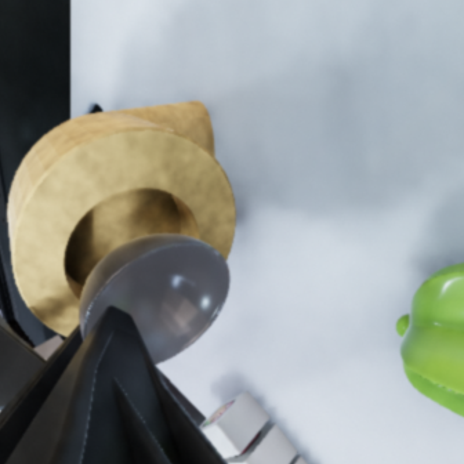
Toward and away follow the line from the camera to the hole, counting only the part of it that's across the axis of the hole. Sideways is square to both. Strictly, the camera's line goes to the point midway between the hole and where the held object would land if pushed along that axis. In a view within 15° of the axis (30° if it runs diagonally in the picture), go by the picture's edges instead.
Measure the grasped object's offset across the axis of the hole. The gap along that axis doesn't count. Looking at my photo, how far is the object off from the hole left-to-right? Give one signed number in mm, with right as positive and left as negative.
-4.6 mm
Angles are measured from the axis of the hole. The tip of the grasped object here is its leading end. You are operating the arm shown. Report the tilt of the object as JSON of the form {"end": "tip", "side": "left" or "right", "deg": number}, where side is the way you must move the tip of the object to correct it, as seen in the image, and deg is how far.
{"end": "tip", "side": "right", "deg": 2}
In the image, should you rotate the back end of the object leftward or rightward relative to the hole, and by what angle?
Leftward, 2°
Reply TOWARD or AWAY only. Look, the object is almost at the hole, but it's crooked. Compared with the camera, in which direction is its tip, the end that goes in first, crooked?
TOWARD
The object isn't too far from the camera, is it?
Yes, it is.
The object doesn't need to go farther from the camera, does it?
No, it doesn't.
